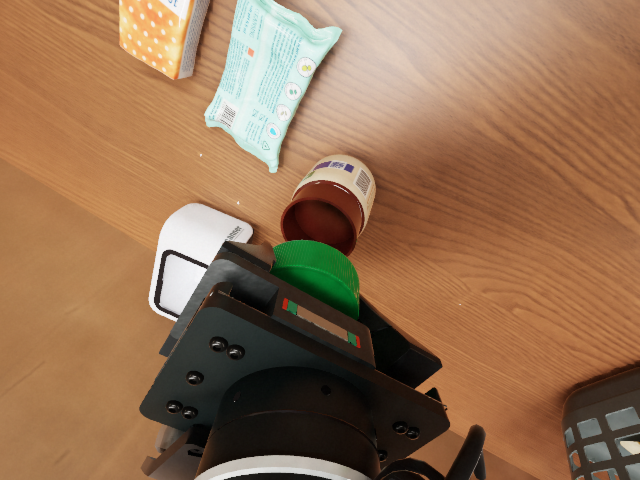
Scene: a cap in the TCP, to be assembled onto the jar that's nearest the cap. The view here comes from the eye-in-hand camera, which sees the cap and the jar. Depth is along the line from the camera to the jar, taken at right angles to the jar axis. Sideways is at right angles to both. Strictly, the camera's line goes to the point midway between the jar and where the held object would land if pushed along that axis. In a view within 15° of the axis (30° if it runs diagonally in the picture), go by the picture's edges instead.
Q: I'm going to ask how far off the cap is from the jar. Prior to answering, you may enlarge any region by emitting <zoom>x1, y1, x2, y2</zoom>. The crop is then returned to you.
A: <zoom>210, 180, 390, 360</zoom>
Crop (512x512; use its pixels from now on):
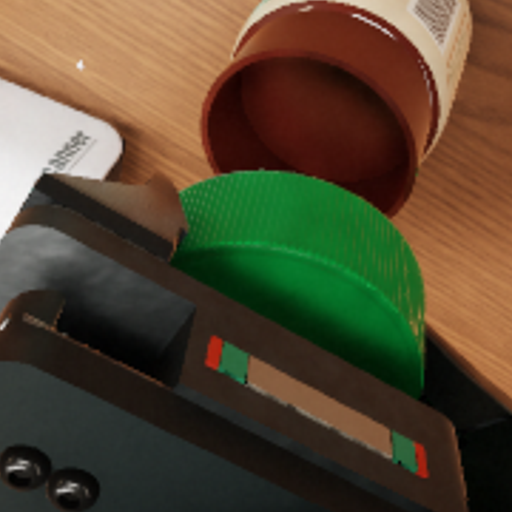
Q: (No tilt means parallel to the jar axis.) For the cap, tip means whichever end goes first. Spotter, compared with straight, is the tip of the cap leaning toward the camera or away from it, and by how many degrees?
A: Away from the camera, 7°
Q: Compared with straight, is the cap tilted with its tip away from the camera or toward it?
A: It's tilted with its tip away from the camera.
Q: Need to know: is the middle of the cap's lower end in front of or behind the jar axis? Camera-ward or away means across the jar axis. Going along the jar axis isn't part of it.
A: behind
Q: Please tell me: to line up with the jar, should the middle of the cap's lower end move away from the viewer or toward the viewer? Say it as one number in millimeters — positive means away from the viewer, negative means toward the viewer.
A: -9
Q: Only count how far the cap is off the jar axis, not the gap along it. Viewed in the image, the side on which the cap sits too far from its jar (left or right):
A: Right
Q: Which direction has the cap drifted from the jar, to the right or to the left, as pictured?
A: It has drifted to the right.
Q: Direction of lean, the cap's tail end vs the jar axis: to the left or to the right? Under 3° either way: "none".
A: right
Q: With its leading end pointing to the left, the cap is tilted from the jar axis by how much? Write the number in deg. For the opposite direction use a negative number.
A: 9
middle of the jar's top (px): (305, 150)
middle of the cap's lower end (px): (275, 293)
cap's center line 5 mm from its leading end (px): (272, 308)
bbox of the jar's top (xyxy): [200, 49, 417, 238]
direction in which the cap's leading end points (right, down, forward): [0.10, -0.54, 0.84]
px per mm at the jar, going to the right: 3.9
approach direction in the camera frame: [0.28, -0.57, 0.77]
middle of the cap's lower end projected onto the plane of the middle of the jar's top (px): (323, 190)
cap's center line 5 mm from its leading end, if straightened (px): (268, 309)
